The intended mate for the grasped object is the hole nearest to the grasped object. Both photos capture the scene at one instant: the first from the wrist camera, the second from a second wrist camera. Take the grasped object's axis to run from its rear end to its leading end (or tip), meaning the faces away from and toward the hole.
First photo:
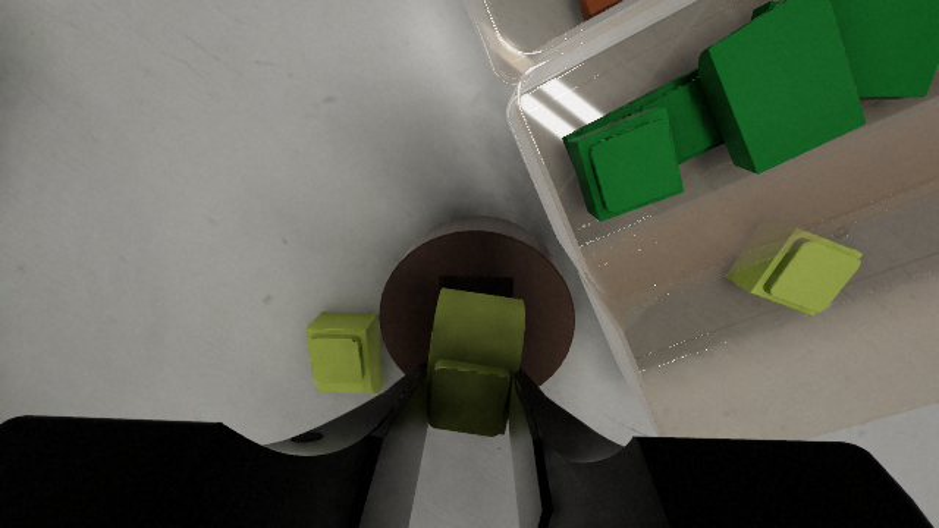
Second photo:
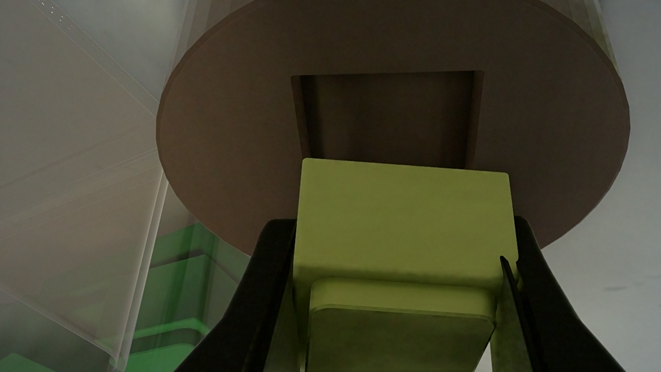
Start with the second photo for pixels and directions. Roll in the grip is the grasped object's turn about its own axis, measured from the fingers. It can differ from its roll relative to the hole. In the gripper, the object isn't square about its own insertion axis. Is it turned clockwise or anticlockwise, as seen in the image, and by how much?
clockwise, 8°

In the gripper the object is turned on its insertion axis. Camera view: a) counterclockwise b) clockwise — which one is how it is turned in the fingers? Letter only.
b

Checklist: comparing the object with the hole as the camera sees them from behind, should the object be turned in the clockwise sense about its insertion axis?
No

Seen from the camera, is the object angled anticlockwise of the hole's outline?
No

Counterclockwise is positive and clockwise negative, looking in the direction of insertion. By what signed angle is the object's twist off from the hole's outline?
-7°

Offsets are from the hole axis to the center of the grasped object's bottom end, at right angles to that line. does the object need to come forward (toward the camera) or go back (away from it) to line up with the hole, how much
forward, 0.8 mm

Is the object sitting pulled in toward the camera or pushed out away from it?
Pushed out away from the camera, 0.8 mm.

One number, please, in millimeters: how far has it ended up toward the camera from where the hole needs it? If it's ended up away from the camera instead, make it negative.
-0.8 mm
